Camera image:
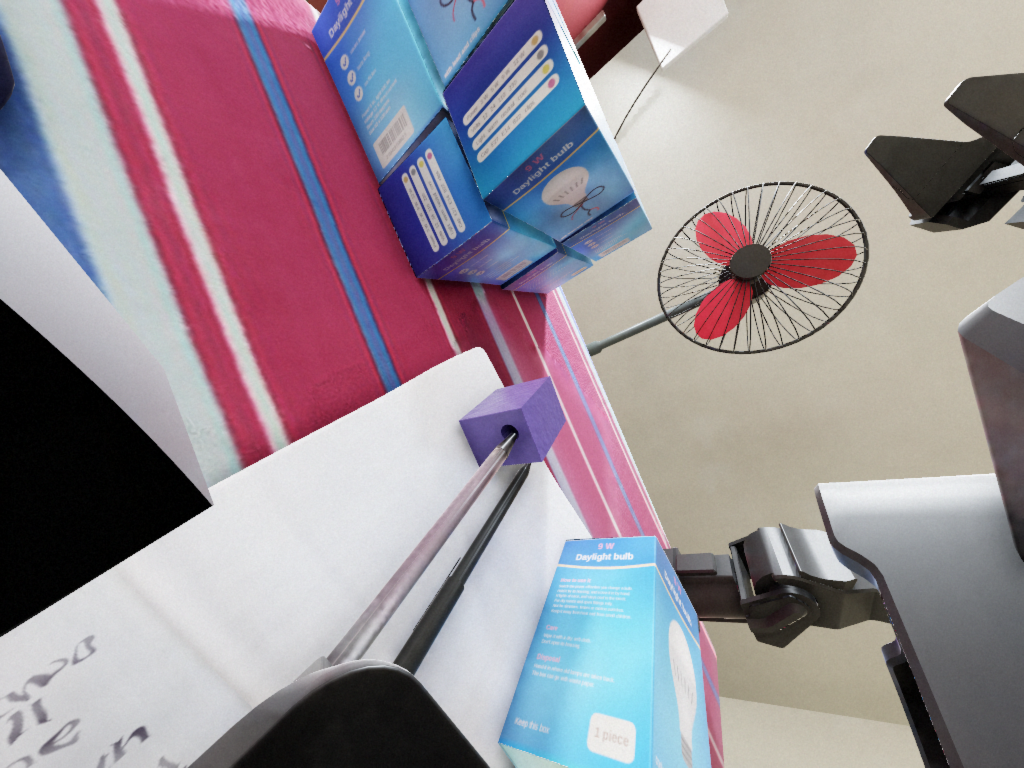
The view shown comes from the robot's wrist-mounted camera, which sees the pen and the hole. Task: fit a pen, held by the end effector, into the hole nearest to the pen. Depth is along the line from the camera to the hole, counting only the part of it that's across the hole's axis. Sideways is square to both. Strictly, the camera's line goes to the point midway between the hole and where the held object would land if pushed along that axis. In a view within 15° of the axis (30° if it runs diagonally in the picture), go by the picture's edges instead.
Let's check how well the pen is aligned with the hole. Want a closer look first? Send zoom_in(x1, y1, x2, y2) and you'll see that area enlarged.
zoom_in(470, 390, 570, 490)
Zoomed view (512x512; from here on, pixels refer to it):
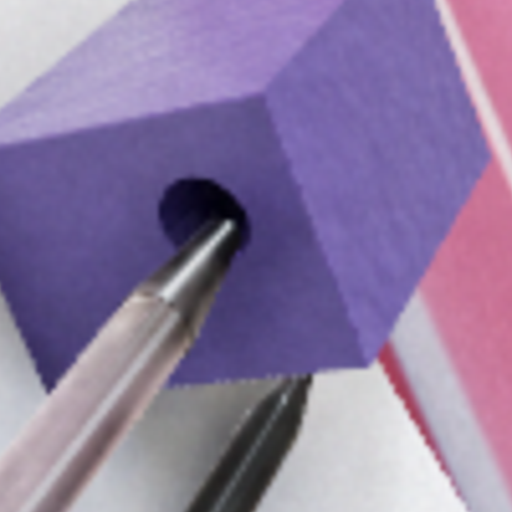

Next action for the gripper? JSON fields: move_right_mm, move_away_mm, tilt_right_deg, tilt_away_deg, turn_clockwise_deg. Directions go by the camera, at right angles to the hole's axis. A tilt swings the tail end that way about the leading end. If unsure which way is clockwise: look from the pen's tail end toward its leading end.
{"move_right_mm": -2.6, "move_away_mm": 2.0, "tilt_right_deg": -1, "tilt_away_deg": -4, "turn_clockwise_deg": 0}

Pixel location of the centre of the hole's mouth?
(203, 221)

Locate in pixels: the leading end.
(229, 230)

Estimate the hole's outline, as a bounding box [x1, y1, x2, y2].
[158, 177, 249, 265]

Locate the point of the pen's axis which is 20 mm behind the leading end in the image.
(140, 346)

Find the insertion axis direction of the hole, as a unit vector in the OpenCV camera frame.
[0.41, -0.36, 0.84]

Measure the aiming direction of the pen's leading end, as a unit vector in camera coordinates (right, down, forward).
[0.42, -0.41, 0.81]

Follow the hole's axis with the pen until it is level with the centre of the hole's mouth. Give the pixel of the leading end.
(232, 226)

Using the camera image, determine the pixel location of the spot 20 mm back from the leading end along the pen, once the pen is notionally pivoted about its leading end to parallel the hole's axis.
(143, 336)

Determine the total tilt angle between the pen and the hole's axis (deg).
3.8

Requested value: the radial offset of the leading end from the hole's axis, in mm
3.3
